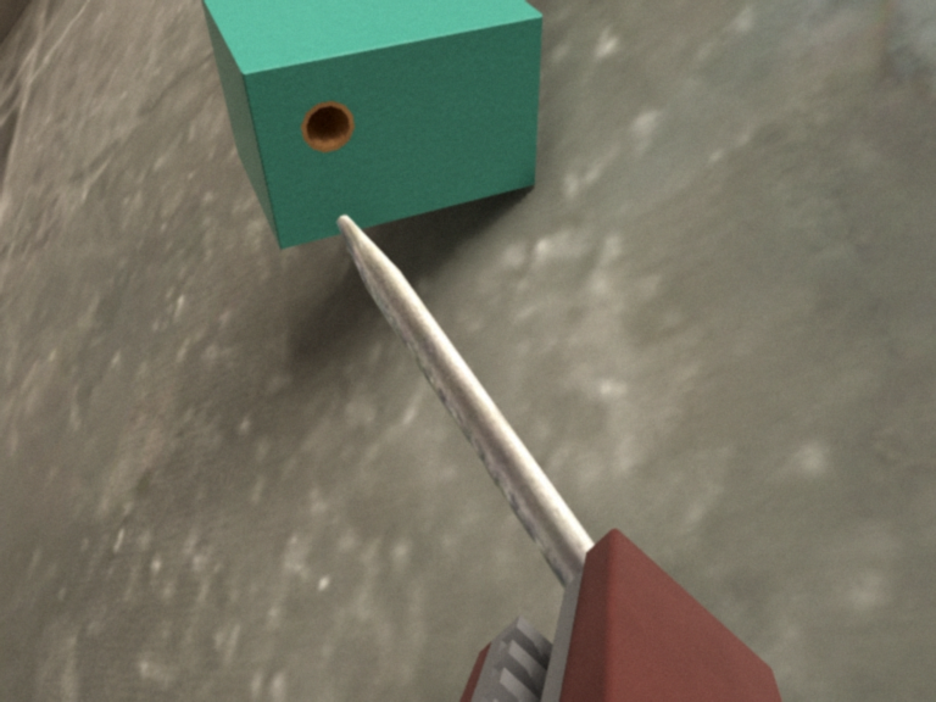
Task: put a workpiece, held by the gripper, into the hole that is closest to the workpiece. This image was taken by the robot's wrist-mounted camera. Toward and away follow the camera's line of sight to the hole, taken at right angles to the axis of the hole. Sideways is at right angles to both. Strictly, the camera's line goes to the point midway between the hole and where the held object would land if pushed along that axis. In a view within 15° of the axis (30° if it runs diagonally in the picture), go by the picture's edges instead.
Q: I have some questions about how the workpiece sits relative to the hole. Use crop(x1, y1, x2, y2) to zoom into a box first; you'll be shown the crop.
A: crop(170, 70, 440, 340)
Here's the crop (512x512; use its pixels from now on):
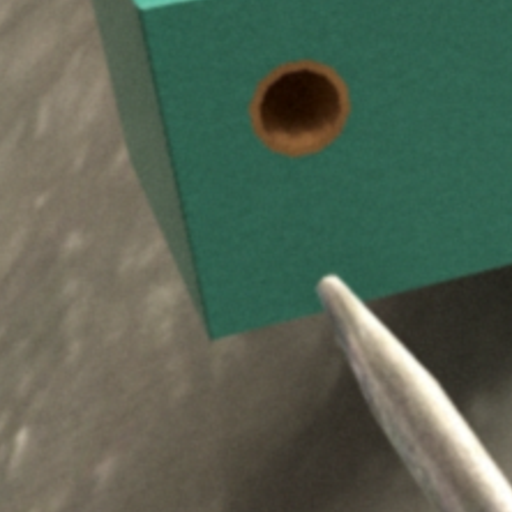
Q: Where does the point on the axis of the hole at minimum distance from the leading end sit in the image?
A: (397, 262)
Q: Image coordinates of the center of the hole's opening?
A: (300, 109)
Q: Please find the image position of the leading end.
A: (328, 286)
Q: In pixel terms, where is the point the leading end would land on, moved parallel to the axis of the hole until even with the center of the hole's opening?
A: (239, 128)
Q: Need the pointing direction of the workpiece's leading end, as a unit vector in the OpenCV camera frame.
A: [-0.49, -0.67, 0.56]
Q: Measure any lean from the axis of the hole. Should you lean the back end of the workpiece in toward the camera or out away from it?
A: toward
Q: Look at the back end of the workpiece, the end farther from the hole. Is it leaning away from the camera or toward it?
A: Away
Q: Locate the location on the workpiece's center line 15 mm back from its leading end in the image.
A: (411, 407)
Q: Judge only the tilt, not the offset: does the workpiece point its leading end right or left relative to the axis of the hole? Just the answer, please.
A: left
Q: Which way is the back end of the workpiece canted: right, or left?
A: It's canted right.
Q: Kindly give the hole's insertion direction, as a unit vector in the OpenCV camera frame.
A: [-0.40, -0.63, 0.67]
